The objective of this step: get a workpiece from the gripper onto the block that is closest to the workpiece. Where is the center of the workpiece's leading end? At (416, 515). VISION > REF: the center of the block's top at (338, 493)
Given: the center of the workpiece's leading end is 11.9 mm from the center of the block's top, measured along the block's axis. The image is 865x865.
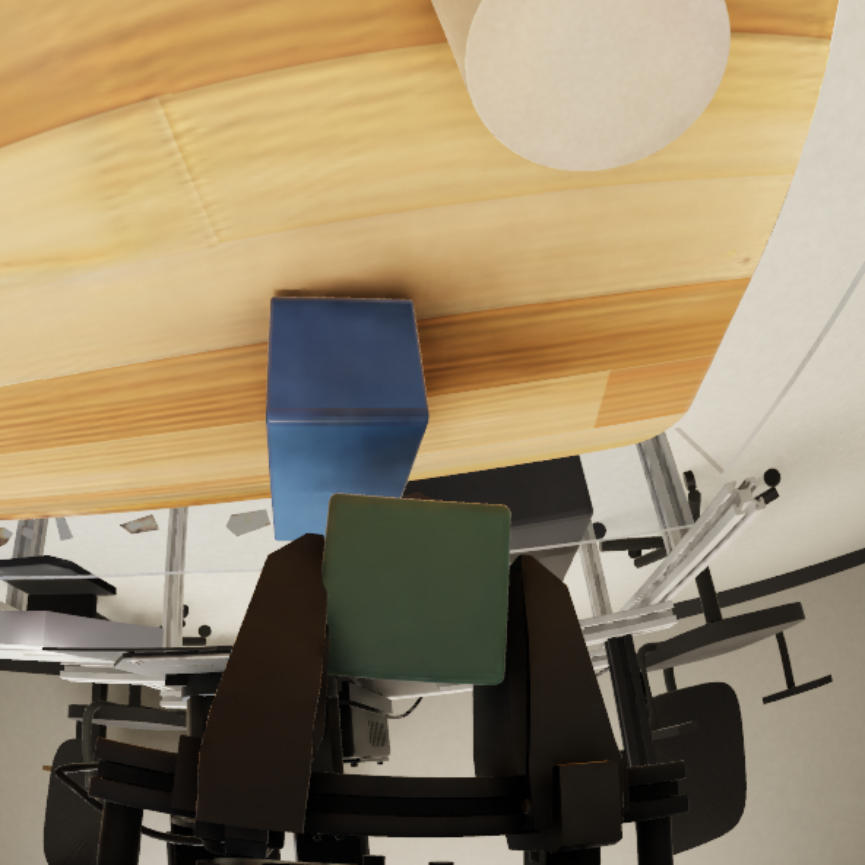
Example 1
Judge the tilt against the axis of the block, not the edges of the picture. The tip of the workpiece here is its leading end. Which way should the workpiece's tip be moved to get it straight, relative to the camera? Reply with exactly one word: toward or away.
away
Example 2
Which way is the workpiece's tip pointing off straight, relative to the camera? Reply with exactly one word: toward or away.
toward
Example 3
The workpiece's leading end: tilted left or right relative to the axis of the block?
Right
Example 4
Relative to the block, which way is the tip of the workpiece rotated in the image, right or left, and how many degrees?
Right, 9 degrees
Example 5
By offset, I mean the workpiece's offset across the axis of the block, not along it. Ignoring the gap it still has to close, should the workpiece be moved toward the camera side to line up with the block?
No
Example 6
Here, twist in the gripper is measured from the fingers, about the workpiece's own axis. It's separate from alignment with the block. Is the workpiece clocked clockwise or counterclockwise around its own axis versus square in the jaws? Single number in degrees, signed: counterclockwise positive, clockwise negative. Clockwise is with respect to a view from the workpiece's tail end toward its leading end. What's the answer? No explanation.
7
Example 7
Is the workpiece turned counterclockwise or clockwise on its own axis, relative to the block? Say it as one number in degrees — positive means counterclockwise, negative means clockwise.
7
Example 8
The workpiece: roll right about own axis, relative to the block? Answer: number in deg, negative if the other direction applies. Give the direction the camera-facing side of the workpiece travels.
-7
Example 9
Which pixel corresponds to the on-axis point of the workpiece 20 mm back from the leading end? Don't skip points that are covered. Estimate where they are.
(408, 622)
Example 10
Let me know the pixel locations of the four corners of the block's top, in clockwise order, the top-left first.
(264, 419), (431, 419), (387, 541), (274, 543)
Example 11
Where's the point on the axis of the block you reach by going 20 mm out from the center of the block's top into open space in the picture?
(343, 583)
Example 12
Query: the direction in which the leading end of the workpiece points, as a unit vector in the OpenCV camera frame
[0.08, -0.90, 0.42]
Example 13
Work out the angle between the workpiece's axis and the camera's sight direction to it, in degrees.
78
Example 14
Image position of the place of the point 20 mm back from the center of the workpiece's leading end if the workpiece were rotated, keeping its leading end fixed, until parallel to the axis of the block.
(428, 619)
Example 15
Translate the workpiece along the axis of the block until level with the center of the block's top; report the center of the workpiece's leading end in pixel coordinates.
(410, 459)
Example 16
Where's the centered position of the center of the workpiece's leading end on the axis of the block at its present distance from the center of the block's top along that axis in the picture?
(340, 546)
